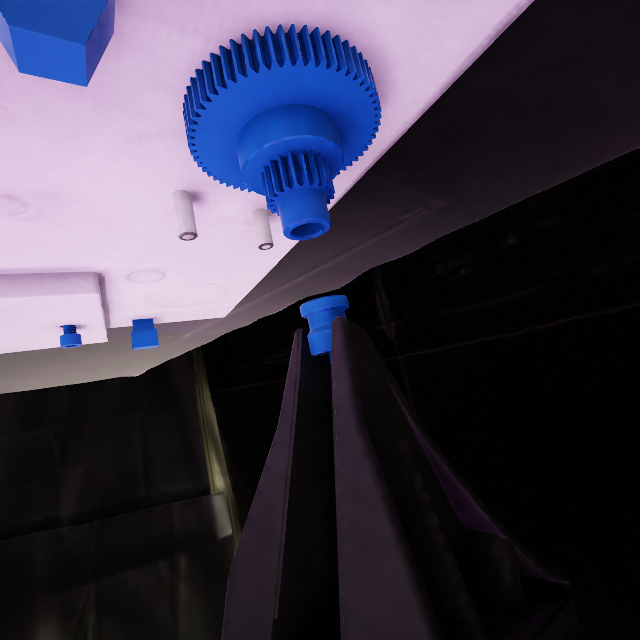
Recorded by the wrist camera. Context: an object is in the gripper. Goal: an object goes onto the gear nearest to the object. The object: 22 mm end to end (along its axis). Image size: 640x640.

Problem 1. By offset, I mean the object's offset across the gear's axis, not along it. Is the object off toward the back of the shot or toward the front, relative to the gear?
Toward the front

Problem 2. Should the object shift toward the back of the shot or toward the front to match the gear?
Toward the back
